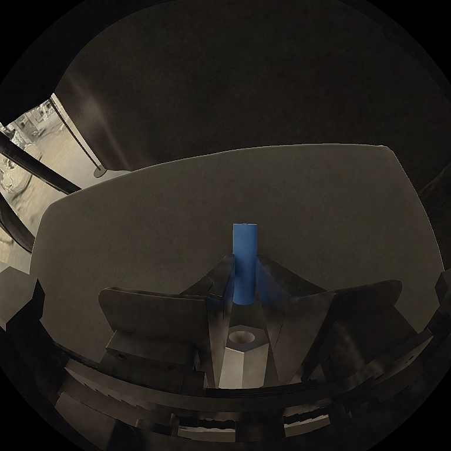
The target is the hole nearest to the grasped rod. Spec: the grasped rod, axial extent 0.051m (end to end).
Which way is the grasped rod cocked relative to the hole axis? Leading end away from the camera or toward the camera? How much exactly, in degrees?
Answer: Away, 6.2°
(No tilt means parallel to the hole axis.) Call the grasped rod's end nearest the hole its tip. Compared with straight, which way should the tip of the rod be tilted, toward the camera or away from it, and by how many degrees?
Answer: Toward the camera, 6.2°
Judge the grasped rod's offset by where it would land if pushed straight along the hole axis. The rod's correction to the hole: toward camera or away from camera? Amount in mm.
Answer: Toward camera, 9.2 mm.
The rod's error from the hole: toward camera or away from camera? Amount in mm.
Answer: Away from camera, 9.2 mm.
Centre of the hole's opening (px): (242, 336)
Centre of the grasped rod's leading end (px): (243, 301)
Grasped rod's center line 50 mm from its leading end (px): (245, 224)
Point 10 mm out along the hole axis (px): (242, 323)
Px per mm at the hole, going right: 1.6
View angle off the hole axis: 58.5°
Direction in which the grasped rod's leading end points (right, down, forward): [0.00, 1.00, 0.05]
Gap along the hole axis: 22.0 mm
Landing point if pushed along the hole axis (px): (242, 330)
